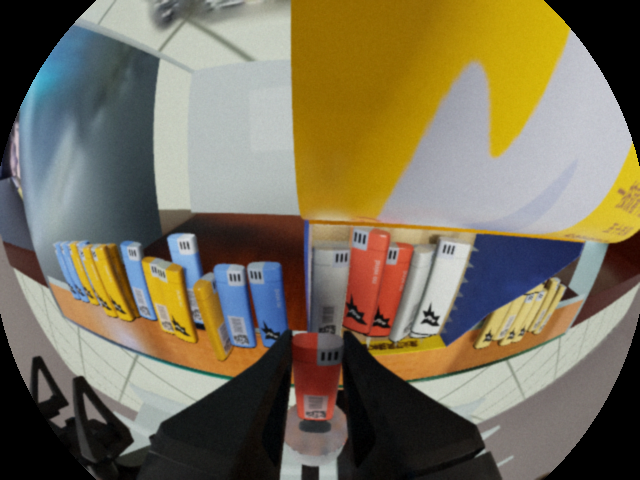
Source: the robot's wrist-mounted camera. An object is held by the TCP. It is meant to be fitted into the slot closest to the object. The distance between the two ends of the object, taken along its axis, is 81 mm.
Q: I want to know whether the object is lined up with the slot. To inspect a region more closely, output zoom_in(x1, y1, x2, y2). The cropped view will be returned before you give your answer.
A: zoom_in(260, 320, 390, 450)
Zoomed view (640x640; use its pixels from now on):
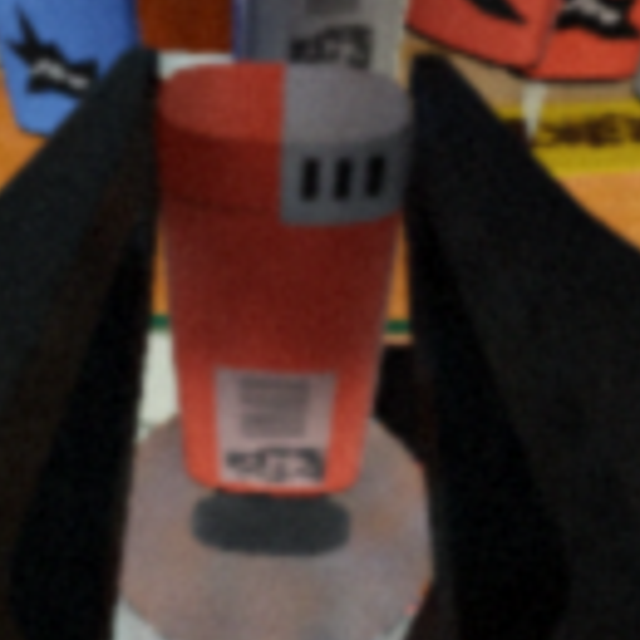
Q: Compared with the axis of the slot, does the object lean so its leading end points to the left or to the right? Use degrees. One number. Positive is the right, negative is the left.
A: 0
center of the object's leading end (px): (272, 464)
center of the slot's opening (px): (271, 524)
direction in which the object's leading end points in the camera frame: [-0.03, 0.94, 0.35]
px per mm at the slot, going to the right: 6.2
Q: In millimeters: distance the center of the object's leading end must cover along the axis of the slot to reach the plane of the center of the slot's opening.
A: Can't tell exactly at this size: roughly 20 to 41 mm. A closer look would help.
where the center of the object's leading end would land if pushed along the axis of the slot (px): (269, 529)
